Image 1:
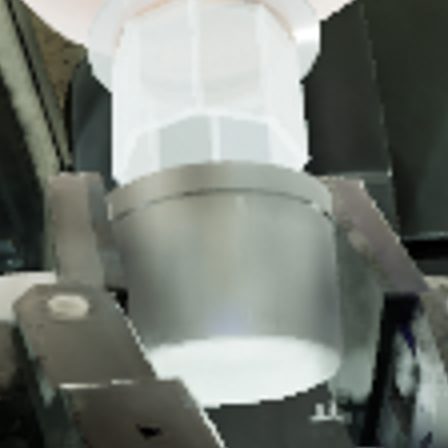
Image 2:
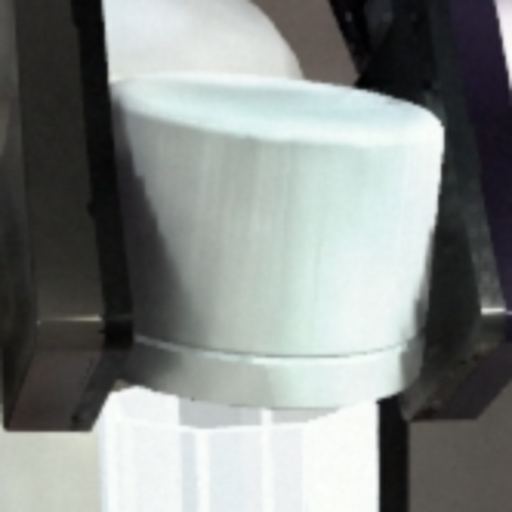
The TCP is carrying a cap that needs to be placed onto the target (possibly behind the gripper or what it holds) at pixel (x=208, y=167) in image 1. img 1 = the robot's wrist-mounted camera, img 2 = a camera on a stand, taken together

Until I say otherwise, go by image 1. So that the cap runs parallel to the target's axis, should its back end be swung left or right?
left
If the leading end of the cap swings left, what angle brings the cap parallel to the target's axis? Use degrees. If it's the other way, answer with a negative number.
-2
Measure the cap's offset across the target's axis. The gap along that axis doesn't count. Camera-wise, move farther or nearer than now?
Nearer
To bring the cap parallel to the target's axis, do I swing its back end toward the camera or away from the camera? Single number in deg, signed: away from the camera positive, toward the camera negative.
-10
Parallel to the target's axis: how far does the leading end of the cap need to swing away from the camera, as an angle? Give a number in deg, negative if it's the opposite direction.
10
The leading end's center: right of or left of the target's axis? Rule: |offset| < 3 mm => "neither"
neither
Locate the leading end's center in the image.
(213, 209)
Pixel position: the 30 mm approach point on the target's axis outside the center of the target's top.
(218, 367)
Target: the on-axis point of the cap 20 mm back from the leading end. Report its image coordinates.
(224, 350)
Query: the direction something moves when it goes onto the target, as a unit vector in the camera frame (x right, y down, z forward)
[0.06, -0.88, 0.48]
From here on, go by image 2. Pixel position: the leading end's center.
(250, 352)
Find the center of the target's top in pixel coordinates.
(234, 399)
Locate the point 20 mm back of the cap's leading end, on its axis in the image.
(269, 135)
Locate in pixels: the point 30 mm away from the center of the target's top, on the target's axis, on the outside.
(228, 73)
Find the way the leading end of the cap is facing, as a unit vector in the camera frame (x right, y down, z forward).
[-0.12, 0.95, 0.29]
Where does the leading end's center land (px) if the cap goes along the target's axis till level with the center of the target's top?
(251, 404)
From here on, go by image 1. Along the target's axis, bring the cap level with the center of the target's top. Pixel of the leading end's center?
(211, 179)
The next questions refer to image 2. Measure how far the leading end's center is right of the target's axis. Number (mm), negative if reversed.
1.5
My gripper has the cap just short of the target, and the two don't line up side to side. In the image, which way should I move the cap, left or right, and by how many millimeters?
Left, 1.5 mm
